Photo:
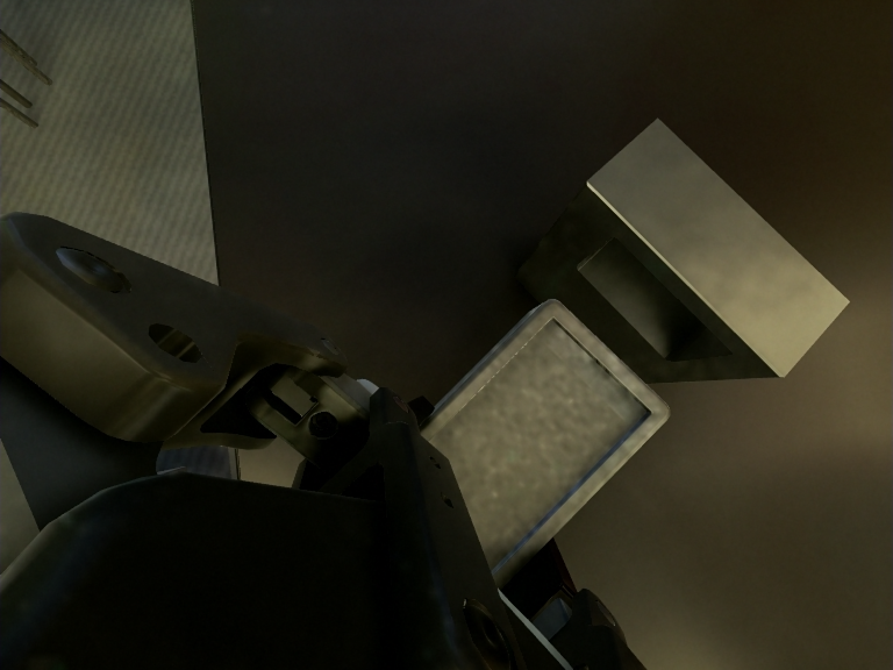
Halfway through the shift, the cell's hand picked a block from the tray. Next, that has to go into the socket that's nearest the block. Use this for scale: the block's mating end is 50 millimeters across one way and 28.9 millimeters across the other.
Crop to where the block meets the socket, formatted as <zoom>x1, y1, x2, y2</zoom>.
<zoom>390, 70, 850, 530</zoom>
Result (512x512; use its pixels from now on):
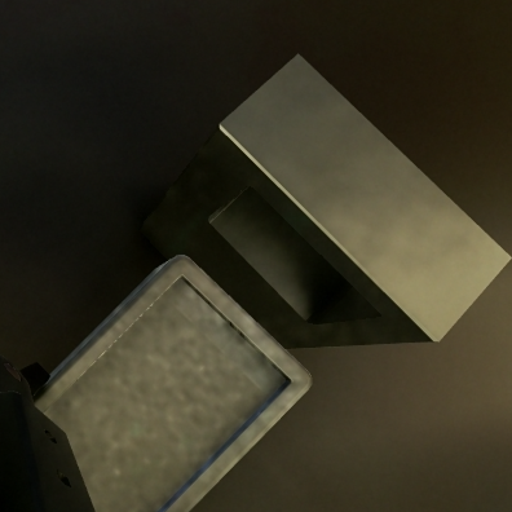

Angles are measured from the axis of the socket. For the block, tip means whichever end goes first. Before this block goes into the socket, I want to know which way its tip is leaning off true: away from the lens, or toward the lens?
Toward the lens

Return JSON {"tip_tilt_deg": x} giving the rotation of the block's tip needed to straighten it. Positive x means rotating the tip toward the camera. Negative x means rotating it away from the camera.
{"tip_tilt_deg": -8}

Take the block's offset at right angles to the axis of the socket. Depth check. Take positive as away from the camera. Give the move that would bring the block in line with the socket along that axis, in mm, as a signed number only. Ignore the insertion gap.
+2.9

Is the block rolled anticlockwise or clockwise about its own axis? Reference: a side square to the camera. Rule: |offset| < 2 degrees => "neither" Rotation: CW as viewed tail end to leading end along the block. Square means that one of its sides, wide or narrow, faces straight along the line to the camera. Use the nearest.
clockwise
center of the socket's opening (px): (283, 261)
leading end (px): (230, 313)
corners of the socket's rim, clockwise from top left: (205, 219), (249, 182), (383, 316), (310, 326)
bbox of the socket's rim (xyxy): [205, 182, 383, 326]
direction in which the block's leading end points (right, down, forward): [0.71, -0.71, 0.02]
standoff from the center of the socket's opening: 26.0 mm
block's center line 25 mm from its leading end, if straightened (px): (173, 371)
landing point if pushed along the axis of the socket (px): (286, 257)
